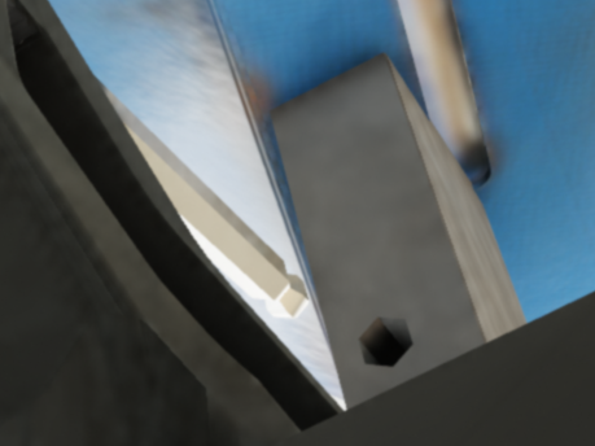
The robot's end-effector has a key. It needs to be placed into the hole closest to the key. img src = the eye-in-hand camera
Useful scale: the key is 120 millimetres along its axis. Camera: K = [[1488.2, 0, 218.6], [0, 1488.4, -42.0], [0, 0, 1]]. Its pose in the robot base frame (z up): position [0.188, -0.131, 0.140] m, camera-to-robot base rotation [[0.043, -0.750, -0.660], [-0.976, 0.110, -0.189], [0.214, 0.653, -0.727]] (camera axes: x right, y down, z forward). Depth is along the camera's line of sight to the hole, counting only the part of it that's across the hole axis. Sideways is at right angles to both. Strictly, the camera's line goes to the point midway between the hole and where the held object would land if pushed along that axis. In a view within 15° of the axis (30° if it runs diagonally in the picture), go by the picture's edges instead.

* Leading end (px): (294, 303)
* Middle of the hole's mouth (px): (385, 341)
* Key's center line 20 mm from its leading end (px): (220, 235)
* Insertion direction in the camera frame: [0.44, 0.60, 0.67]
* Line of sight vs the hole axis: 33°
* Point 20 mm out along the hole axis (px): (322, 267)
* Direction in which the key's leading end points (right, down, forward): [0.44, 0.54, 0.72]

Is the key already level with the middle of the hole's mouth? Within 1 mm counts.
No
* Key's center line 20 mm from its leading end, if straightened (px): (220, 222)
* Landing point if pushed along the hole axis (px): (340, 354)

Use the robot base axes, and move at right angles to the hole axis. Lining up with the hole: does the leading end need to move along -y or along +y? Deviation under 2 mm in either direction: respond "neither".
-y

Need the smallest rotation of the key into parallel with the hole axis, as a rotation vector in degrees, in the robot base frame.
[-2, 4, -1]

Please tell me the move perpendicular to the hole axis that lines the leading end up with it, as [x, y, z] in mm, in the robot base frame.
[2.9, -5.3, 1.0]

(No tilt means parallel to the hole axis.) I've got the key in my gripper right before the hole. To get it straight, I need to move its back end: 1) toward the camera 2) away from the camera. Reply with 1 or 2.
2

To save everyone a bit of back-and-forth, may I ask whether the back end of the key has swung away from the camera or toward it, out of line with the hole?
Toward

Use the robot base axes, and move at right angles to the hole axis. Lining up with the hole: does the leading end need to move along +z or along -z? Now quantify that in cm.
+z, 0.1 cm

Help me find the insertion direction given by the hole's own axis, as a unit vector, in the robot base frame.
[-0.87, -0.49, 0.00]
